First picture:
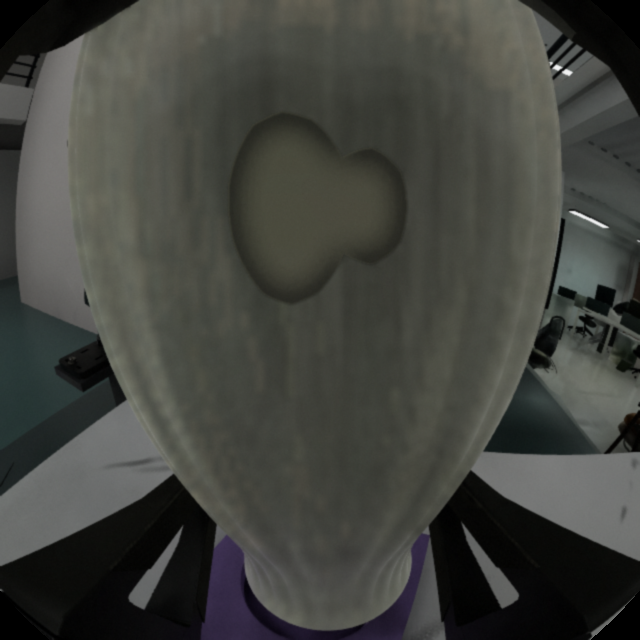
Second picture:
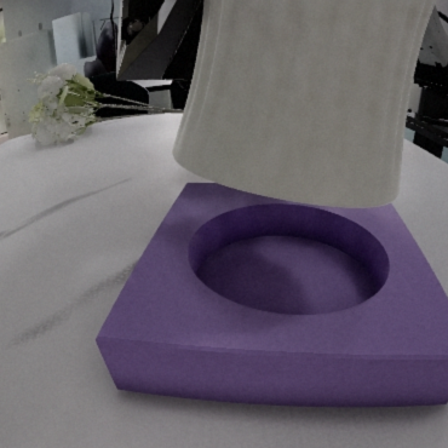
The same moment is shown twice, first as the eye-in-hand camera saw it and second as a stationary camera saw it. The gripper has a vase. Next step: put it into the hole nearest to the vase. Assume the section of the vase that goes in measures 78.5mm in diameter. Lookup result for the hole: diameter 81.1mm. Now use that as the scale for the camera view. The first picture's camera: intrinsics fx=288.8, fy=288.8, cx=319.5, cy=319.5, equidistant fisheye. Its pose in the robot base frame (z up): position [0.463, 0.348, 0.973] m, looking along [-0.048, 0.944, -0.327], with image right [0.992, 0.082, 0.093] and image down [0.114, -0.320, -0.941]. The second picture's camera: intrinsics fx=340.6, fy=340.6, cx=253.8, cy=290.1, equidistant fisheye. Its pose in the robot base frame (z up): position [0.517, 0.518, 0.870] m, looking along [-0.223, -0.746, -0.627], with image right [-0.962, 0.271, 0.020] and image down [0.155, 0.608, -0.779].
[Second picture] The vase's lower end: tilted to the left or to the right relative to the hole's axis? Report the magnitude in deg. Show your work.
Lower end at (287, 163)
30 mm back along its center line: (302, 78)
If it were straight, that would be at (292, 77)
The difference has a component of 10.6 px to the right
At about 3.14 px/mm, that's 10.6 / 3.14 = 3.4 mm
Its top leans asin(3.4 / 30) = 7° that way, so its lower end points to the left
Answer: left, 7°
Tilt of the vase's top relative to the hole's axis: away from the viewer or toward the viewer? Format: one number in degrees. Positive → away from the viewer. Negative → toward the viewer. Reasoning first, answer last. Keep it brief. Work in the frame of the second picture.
If it were straight, the vase would be seen about 73° from end-on
It's seen about 76° from end-on
Its top leans 76 - 73 = 3° away from the viewer, so its lower end points toward the viewer
Answer: 3
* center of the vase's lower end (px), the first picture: (327, 556)
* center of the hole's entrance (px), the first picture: (313, 579)
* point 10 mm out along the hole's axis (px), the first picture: (315, 573)
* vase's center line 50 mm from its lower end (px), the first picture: (326, 502)
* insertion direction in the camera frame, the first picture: [-0.09, 0.94, 0.33]
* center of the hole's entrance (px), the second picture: (289, 245)
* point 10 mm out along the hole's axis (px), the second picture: (291, 223)
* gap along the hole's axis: 34.8 mm
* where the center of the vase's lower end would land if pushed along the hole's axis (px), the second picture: (281, 247)
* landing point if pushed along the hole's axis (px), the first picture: (320, 578)
